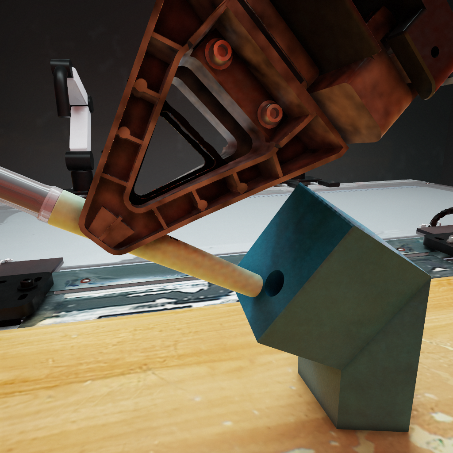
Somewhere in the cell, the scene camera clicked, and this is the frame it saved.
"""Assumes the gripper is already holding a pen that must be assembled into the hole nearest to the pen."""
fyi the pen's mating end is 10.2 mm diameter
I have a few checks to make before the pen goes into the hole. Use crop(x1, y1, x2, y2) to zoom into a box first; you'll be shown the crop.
crop(140, 220, 290, 370)
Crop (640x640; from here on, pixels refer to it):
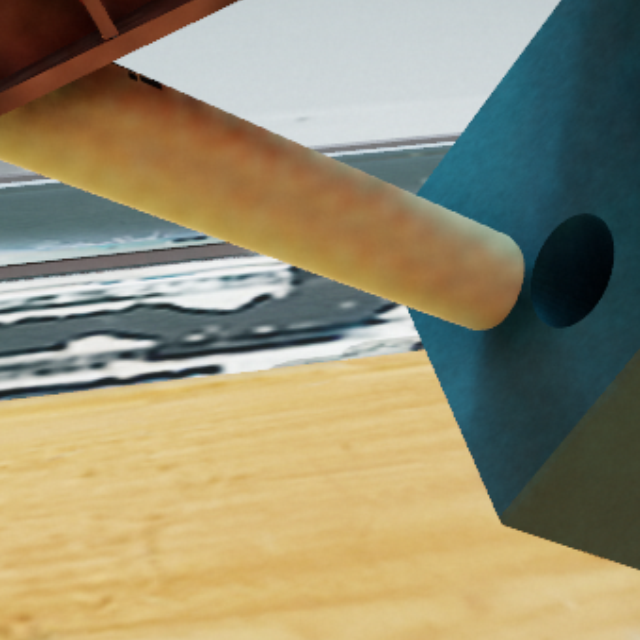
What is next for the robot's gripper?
Tilt the pen's back end 5 deg towards the camera, pivoting on its leading end. Shift the pen 4.1 mm up in the image and 6.4 mm towards the camera. Then guide it straight in.
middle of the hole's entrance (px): [571, 270]
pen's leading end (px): [498, 285]
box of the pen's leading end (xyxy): [469, 238, 529, 334]
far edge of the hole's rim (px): [537, 255]
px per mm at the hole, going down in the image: 11.0
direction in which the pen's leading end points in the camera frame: [0.84, 0.39, 0.39]
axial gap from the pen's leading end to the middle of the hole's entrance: 2.1 mm
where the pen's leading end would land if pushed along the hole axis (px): [515, 293]
